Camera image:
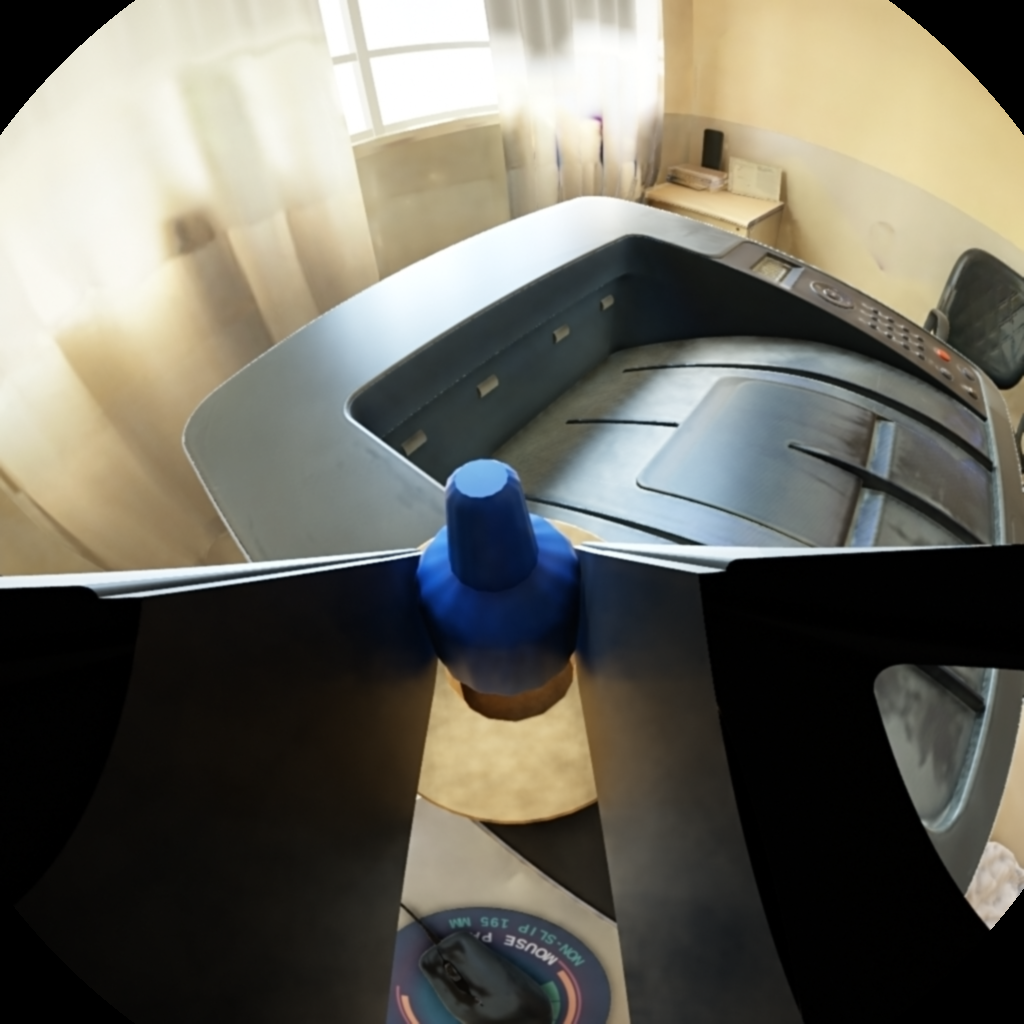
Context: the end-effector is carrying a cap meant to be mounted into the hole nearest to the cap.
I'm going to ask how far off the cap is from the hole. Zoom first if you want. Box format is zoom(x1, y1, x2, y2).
zoom(240, 350, 690, 800)
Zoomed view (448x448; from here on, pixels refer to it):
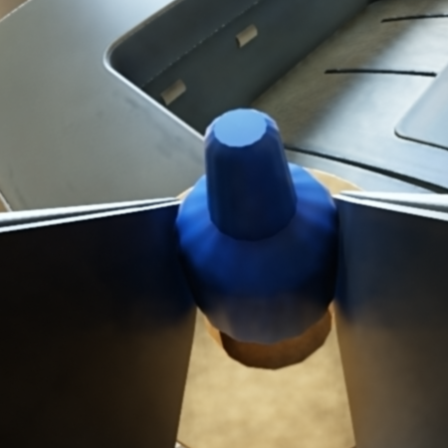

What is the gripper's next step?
Tilt the cap's top 5° toward the viewer, pivoting on its lower end. Shift the cap 2 mm away from the viewer. Then push it straight in.
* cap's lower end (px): (264, 273)
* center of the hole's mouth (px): (269, 303)
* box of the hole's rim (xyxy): [203, 242, 336, 369]
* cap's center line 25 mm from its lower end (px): (243, 150)
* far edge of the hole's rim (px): (253, 243)
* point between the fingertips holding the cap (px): (255, 223)
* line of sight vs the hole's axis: 17°
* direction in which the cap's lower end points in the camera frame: [0.06, 0.65, 0.76]
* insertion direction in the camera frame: [0.07, 0.57, 0.82]
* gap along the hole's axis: 22 mm
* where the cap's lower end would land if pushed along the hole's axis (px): (274, 314)
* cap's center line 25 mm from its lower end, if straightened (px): (239, 173)
